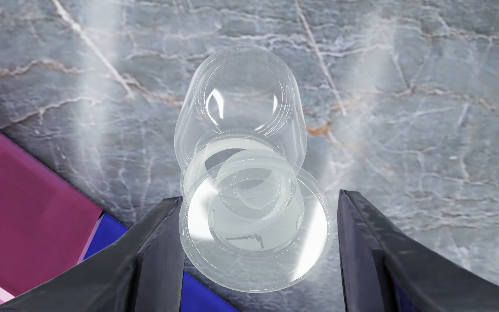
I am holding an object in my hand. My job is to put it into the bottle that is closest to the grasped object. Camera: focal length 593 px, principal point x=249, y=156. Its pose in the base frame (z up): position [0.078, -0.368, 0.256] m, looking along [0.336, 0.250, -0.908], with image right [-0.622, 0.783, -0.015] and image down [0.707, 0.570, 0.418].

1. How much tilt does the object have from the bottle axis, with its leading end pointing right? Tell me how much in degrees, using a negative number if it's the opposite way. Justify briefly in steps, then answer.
Leading end at x=256, y=185
20 mm back along its center line: x=256, y=223
If it were straight, that would be at x=255, y=222
The difference has a component of 0.5 px right
At about 4.07 px/mm, that's 0.5 / 4.07 = 0.1 mm
Its back end leans asin(0.1 / 20) = 0° that way
Answer: 0
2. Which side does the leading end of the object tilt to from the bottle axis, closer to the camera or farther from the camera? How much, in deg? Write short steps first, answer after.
If it were straight, the object would be seen about 28° from end-on
It's seen about 28° from end-on
Its back end leans 28 - 28 = 0°
Answer: 0°
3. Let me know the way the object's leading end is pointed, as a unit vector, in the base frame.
[0.00, -0.01, -1.00]
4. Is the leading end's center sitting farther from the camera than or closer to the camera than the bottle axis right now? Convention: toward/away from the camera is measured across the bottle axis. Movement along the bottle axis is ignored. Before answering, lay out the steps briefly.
Leading end at x=256, y=185, bottle at x=237, y=187
Gap along the axis ≈ 8.3 mm
Pushed straight in, it lands at x=256, y=171
Its miss has a component of 16.5 px closer to the camera
Scale that way ≈ 3.06 px/mm
Offset = 16.5 / 3.06 = 5.4 mm
Answer: Closer
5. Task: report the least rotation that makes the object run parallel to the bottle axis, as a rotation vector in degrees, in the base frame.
[1, 0, 0]
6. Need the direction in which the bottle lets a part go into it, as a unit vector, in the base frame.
[0.00, 0.00, -1.00]
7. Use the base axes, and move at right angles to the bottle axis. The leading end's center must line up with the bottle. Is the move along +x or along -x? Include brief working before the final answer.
Move right ≈ -5.3 mm, along [-0.59, 0.81, 0.00]
Move farther from the camera ≈ 5.4 mm, along [0.81, 0.59, 0.00]
x: -5.3 × -0.59 + 5.4 × 0.81 = 7.5 mm
Answer: +x
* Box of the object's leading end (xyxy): [215, 148, 296, 220]
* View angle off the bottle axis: 28°
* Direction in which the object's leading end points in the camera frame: [0.01, -0.43, 0.91]
